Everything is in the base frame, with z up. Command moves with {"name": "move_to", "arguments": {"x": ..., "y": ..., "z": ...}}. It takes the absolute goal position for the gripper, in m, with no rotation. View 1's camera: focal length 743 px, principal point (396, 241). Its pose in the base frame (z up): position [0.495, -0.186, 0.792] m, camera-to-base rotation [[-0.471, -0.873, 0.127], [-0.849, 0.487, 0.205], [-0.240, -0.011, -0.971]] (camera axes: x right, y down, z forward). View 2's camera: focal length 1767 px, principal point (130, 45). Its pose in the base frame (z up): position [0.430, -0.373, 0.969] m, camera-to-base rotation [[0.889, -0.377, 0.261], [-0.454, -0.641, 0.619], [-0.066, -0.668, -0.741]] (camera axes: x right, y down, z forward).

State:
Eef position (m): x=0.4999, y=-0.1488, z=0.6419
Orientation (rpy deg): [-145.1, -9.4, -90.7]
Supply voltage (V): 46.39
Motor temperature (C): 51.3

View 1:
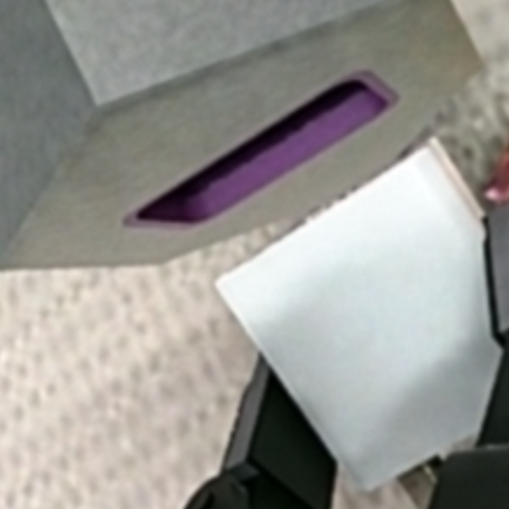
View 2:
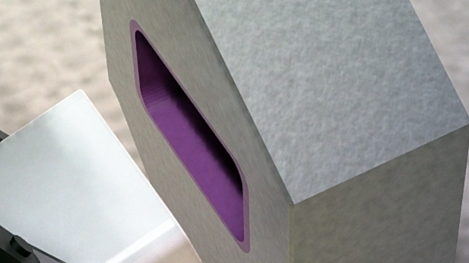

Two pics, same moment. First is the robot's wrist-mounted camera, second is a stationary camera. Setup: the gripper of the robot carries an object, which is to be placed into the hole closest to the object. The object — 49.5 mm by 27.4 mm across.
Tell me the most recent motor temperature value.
51.3 C
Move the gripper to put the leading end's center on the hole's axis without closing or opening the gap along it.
{"name": "move_to", "arguments": {"x": 0.4999, "y": -0.1428, "z": 0.6438}}
